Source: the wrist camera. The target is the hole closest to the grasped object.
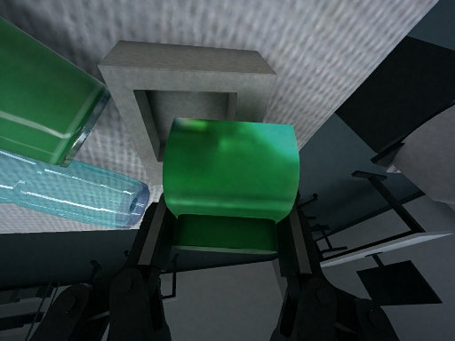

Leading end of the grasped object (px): x=230, y=156
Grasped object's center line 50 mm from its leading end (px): x=226, y=234
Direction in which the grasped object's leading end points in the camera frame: [0.05, -0.86, 0.51]
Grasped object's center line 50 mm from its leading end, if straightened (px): x=247, y=230
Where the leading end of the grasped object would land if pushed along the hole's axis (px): x=224, y=130
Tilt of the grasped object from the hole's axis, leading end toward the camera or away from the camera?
Toward
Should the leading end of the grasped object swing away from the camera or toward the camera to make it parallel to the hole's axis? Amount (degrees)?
Away, 8°
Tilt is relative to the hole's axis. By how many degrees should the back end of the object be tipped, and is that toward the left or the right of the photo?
12°, toward the right.
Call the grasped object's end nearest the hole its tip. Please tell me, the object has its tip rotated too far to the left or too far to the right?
Too far to the right.
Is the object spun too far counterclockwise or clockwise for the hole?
Counterclockwise
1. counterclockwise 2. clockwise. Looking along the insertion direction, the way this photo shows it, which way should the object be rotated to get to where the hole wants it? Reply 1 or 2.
2
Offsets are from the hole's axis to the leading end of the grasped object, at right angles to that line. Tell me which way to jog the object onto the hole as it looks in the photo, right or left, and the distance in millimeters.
Left, 25.2 millimeters
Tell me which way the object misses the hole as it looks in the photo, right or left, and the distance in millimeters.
Right, 25.2 millimeters
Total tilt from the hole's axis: 14°
